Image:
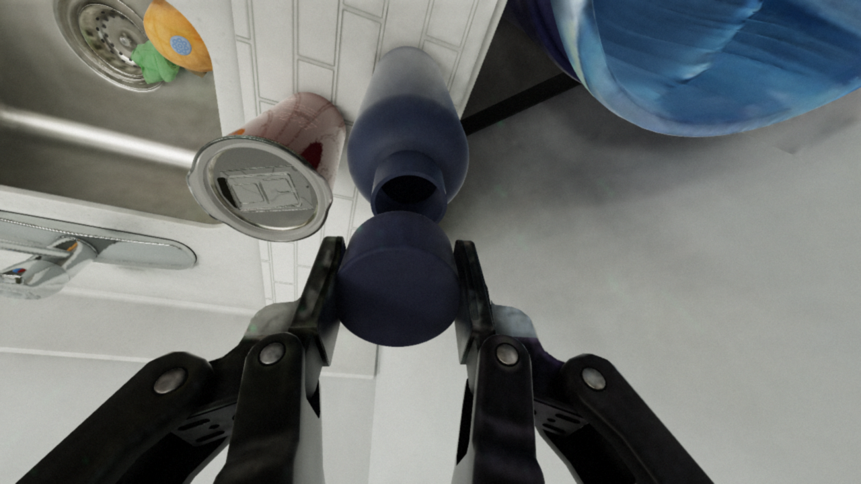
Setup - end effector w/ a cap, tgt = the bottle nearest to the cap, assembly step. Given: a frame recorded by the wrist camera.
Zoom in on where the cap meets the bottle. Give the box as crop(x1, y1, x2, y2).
crop(270, 80, 550, 360)
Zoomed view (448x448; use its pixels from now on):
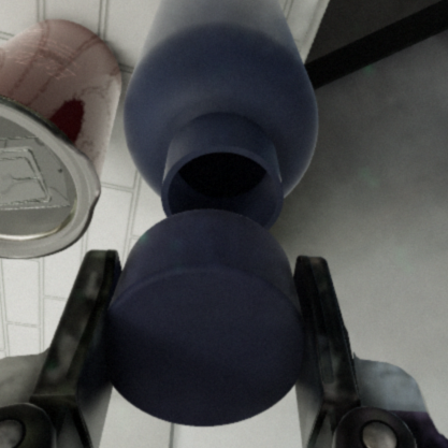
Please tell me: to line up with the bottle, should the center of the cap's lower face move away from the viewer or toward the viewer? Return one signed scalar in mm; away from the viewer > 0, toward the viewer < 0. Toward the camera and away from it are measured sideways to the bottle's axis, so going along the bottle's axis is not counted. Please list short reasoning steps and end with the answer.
Leading end at (209, 284), bottle at (223, 201)
Gap along the axis ≈ 30.4 mm
Pushed straight on, it lands at (210, 213)
Its miss has a component of 12.7 px away from the viewer
Scale that way ≈ 2.71 px/mm
Offset = 12.7 / 2.71 = 4.7 mm
Final answer: -4.7
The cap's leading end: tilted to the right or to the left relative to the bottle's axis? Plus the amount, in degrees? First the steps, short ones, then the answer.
Leading end at (209, 284)
20 mm back along its center line: (206, 333)
If it were straight, that would be at (207, 348)
The difference has a component of 1.3 px to the left
At about 4.58 px/mm, that's 1.3 / 4.58 = 0.3 mm
Its tail end leans asin(0.3 / 20) = 1° that way, so its leading end points to the right
Final answer: right, 1°
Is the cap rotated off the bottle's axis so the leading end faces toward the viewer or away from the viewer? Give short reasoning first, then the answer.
Leading end at (209, 284)
20 mm back along its center line: (206, 333)
If it were straight, that would be at (207, 348)
The difference has a component of 12.7 px toward the viewer
At about 2.83 px/mm, that's 12.7 / 2.83 = 4.5 mm
Its tail end leans asin(4.5 / 20) = 13° that way, so its leading end points away from the viewer
Final answer: away
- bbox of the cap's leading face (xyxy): [124, 207, 291, 348]
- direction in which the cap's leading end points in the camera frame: [-0.06, -0.49, 0.87]
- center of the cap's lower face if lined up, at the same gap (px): (223, 271)
